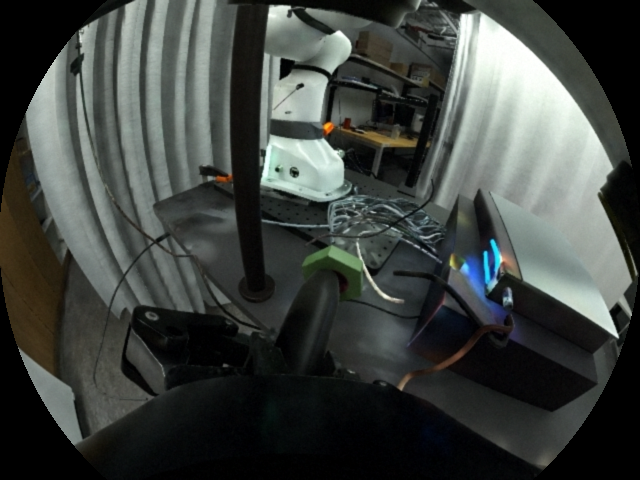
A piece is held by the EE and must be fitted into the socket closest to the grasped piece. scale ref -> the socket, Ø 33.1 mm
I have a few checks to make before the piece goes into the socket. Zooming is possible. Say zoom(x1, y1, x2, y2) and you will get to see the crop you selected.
zoom(240, 200, 440, 400)
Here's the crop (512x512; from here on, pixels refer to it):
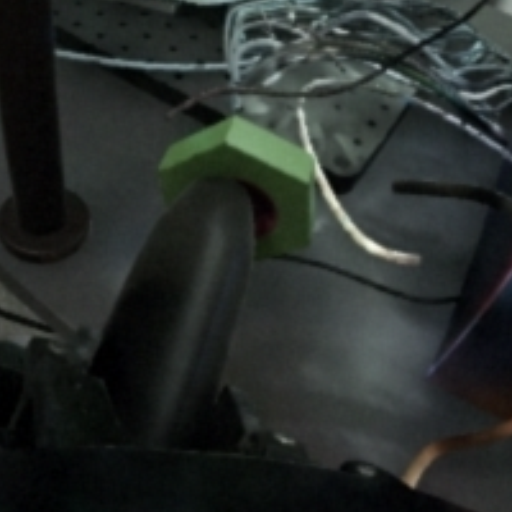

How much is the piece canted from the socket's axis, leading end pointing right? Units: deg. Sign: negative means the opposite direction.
0

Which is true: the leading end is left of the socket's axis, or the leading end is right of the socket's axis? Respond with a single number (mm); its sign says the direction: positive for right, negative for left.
-7

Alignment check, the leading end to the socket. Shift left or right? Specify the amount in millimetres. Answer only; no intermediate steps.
right, 7 mm

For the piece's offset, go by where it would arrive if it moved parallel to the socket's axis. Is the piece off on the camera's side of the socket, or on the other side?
the camera's side

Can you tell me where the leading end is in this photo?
[219, 197]

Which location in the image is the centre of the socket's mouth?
[234, 210]

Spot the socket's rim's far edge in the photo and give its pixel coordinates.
[225, 236]

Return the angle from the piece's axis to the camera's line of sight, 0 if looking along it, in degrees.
45°

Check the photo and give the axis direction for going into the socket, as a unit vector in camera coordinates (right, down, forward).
[0.27, -0.55, 0.79]

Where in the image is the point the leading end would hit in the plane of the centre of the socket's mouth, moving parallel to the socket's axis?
[221, 194]
